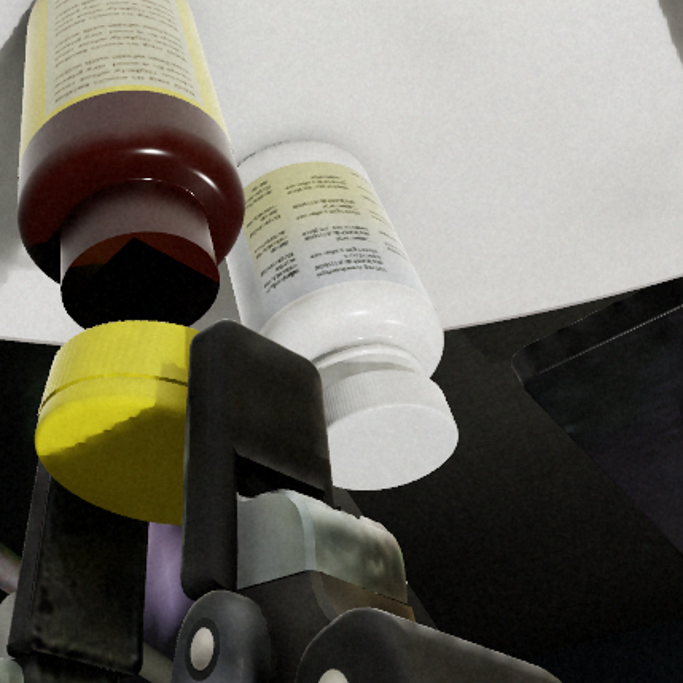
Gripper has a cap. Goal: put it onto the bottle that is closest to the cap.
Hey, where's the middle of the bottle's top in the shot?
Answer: (140, 289)
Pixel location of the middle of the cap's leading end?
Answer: (163, 391)
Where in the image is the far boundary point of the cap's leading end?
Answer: (170, 451)
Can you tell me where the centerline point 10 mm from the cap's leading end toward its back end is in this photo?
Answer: (154, 444)
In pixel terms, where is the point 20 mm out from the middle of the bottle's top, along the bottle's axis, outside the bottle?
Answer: (150, 373)
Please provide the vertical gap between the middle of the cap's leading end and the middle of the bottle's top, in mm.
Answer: 24 mm
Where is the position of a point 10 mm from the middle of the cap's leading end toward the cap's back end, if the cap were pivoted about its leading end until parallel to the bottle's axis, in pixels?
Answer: (169, 443)
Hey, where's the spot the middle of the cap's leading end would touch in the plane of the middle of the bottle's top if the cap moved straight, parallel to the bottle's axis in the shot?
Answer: (149, 288)
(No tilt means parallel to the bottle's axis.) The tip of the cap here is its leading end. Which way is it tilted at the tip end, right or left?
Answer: right
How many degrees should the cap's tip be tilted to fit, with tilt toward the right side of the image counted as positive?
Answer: -15°
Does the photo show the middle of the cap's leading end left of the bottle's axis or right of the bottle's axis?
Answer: Right
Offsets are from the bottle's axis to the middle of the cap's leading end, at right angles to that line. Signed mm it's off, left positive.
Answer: -2 mm
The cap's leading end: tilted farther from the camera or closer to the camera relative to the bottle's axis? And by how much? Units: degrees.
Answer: Closer, 2 degrees
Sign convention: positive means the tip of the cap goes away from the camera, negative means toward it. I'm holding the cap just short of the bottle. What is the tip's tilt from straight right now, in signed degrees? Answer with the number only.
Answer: -2
